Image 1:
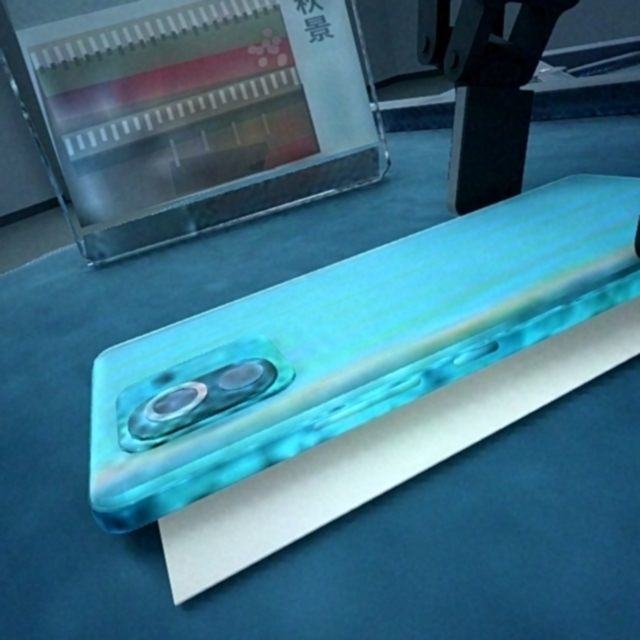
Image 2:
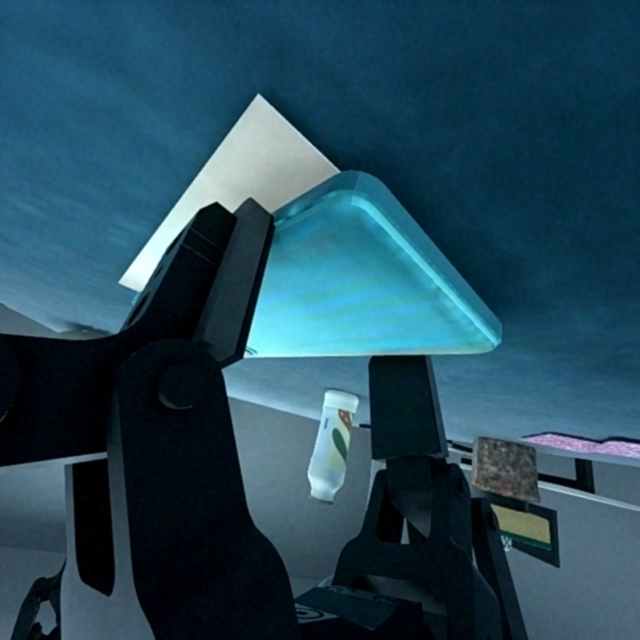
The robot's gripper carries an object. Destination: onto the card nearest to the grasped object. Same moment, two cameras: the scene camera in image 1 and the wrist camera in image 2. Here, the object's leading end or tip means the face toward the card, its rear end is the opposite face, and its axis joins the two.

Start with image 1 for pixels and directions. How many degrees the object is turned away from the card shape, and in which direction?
2° clockwise
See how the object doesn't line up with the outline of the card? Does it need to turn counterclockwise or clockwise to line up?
counterclockwise
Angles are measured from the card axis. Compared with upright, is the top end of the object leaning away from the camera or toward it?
away
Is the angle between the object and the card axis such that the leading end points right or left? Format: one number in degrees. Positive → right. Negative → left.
2
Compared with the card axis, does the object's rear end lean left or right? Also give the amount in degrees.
Left, 2°
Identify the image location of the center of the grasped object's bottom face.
(416, 307)
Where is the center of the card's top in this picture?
(417, 321)
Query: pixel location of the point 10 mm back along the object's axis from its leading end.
(408, 270)
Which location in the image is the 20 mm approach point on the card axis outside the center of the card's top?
(404, 247)
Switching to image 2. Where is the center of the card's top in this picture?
(263, 297)
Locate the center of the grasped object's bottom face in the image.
(262, 307)
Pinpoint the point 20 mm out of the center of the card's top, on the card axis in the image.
(248, 342)
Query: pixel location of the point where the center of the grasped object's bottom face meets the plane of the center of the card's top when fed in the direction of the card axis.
(265, 298)
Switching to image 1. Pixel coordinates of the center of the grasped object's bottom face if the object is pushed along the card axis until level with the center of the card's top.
(419, 321)
